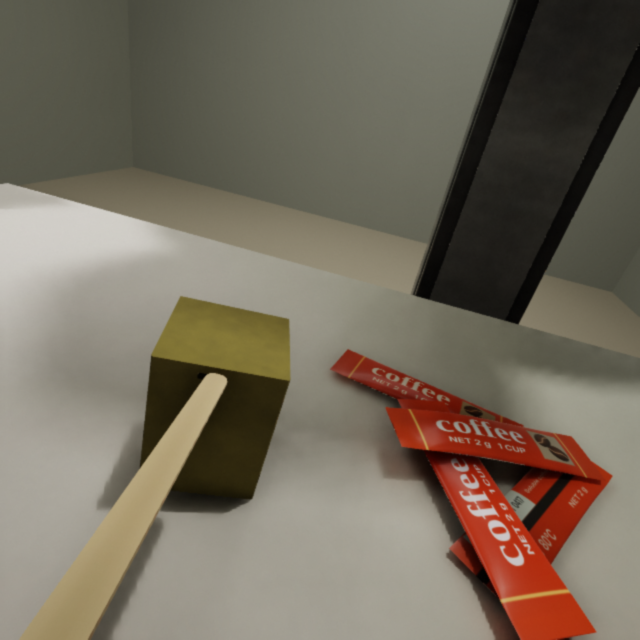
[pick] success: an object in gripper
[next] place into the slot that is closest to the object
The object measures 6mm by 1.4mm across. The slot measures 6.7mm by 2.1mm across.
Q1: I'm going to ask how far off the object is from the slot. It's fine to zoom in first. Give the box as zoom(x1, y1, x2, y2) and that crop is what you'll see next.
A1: zoom(140, 320, 290, 470)
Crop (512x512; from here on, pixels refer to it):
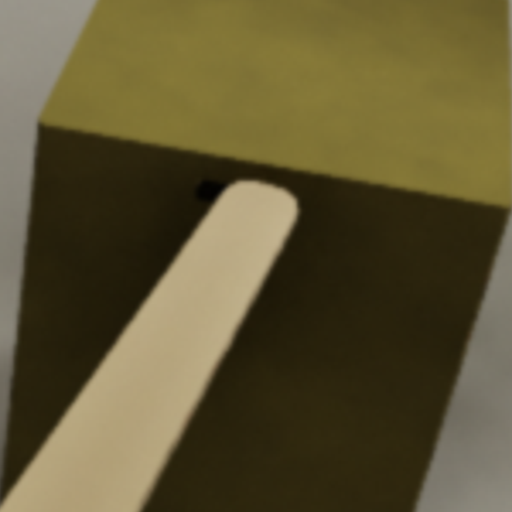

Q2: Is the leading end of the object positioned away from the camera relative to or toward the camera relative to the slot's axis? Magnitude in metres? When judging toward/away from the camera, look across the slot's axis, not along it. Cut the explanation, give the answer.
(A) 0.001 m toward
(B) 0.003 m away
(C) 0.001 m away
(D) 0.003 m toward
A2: D

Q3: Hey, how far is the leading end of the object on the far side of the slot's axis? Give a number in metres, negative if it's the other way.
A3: -0.003

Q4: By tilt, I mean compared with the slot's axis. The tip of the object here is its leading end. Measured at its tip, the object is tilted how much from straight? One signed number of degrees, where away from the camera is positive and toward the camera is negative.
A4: +16°
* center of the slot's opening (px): (237, 196)
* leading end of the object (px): (268, 192)
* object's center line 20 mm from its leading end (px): (199, 305)
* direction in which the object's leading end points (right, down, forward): [-0.02, -0.23, 0.97]
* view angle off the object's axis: 25°
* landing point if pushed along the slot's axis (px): (272, 176)
